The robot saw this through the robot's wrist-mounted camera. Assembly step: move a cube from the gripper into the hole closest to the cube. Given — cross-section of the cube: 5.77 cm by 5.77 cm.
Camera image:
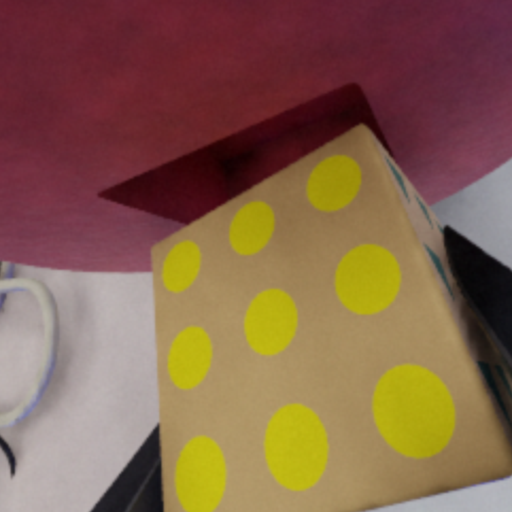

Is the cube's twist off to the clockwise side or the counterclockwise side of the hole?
counterclockwise

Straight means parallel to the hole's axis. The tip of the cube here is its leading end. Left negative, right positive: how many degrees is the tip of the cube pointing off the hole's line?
-2°

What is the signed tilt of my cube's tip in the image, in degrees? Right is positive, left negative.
-2°

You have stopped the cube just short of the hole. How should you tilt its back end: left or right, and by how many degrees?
Left, 2°

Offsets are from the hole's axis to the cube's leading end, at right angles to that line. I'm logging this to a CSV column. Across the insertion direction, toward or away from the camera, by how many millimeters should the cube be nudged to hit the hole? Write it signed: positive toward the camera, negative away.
9.4

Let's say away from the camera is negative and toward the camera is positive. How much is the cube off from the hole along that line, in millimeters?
-9.4 mm

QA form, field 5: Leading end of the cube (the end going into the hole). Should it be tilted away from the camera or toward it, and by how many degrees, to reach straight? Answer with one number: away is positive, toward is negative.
-11°

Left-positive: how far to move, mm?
6.0 mm
